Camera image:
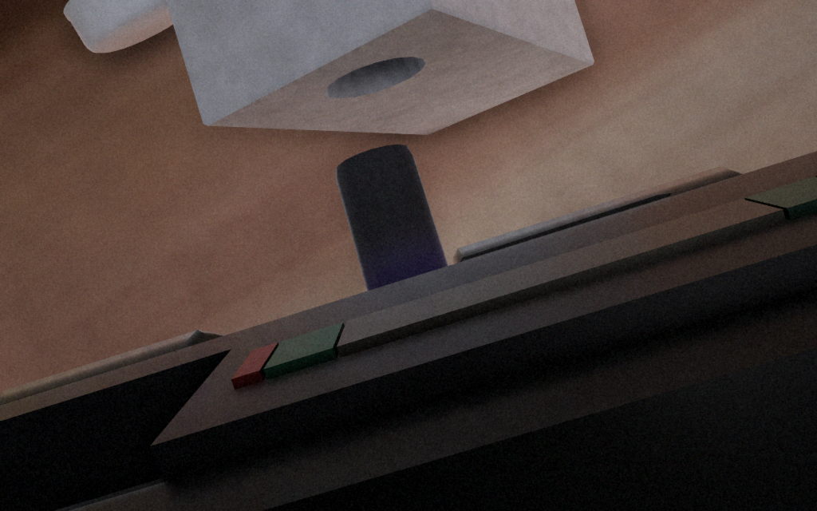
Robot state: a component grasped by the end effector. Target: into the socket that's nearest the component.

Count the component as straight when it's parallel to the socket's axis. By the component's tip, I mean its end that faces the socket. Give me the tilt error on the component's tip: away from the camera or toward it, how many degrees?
Away from the camera, 4.8°
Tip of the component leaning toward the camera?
No
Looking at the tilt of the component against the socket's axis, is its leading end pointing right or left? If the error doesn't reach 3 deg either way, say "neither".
neither
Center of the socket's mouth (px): (375, 78)
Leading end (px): (372, 159)
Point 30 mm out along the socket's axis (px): (427, 243)
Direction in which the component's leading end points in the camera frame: [-0.30, -0.95, 0.12]
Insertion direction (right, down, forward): [-0.30, -0.95, 0.04]
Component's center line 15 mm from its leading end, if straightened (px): (398, 242)
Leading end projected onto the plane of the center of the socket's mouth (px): (349, 86)
